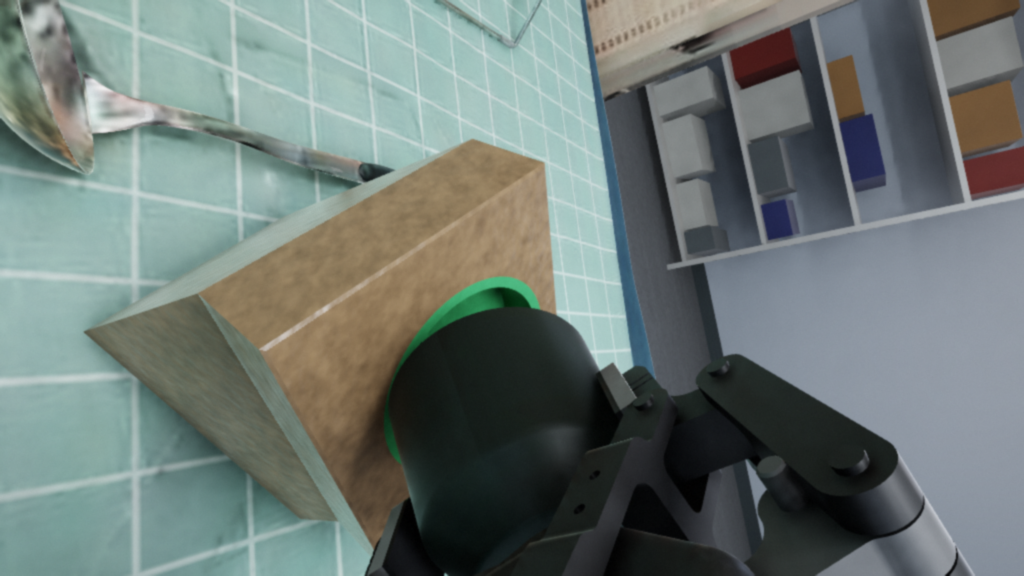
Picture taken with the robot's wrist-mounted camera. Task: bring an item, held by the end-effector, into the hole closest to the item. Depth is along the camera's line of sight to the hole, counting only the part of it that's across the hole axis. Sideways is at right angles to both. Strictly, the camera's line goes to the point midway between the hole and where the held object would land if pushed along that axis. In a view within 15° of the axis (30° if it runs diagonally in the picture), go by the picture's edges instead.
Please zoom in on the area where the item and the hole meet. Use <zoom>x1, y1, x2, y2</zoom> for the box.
<zoom>200, 6, 770, 576</zoom>
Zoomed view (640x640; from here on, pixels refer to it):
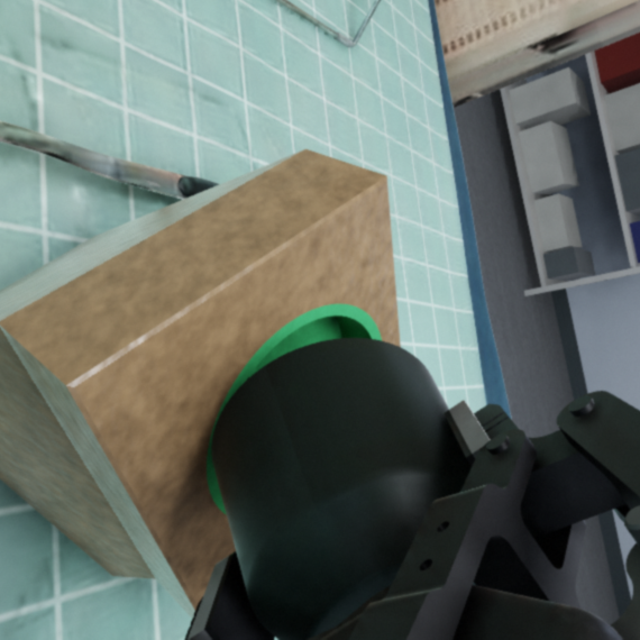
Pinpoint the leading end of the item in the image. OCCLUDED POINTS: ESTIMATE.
[330, 434]
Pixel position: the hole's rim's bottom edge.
[243, 508]
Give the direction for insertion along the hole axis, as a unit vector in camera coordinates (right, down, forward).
[-0.73, -0.38, 0.57]
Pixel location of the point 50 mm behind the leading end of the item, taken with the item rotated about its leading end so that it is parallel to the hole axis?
[456, 519]
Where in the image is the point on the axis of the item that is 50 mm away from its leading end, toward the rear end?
[380, 563]
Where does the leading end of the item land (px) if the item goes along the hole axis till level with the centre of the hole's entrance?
[288, 406]
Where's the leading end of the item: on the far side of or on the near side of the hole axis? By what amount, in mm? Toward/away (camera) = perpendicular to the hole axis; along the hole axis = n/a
Near side, 12 mm
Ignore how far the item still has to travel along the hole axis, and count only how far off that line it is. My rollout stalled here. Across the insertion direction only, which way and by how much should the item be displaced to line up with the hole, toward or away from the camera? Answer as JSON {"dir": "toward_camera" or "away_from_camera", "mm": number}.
{"dir": "away_from_camera", "mm": 12}
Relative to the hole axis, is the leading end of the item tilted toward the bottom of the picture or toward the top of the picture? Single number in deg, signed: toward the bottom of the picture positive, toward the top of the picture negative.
-24
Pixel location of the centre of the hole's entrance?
[305, 415]
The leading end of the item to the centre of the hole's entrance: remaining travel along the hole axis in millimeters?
20 mm
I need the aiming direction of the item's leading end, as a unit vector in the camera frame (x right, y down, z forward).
[-0.29, -0.54, 0.79]
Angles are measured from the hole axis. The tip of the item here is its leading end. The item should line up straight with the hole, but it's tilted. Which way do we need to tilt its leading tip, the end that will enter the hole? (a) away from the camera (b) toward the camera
b
